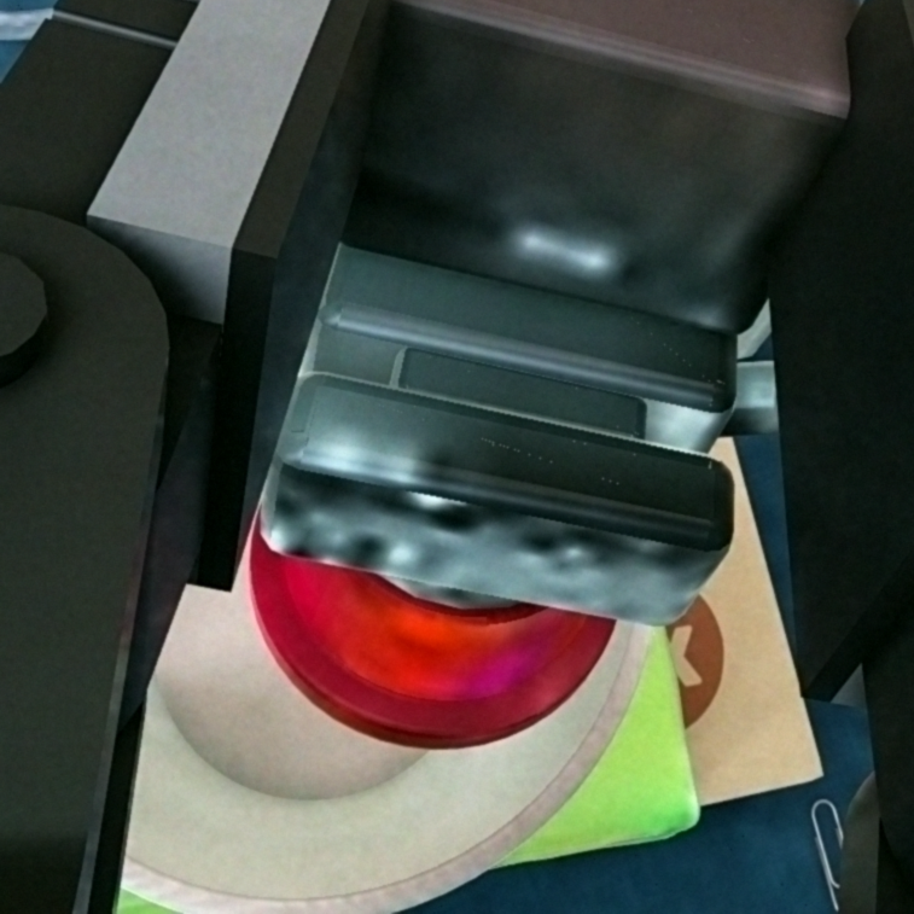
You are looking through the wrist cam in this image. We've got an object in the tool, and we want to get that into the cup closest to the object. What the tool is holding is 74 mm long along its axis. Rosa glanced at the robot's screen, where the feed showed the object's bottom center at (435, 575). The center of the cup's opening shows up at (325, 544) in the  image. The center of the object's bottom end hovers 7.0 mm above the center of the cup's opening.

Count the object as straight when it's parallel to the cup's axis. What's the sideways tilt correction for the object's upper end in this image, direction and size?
Left, 5°
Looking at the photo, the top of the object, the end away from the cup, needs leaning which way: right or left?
left
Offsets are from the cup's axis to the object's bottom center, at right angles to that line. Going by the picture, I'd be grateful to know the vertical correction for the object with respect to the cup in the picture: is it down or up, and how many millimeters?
Up, 3.9 mm
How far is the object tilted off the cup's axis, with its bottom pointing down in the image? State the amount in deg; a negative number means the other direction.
18
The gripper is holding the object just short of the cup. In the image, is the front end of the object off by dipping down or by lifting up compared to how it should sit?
down
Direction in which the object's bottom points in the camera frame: [-0.26, 0.61, 0.75]
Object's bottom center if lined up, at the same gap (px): (324, 532)
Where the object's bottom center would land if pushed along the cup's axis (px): (431, 585)
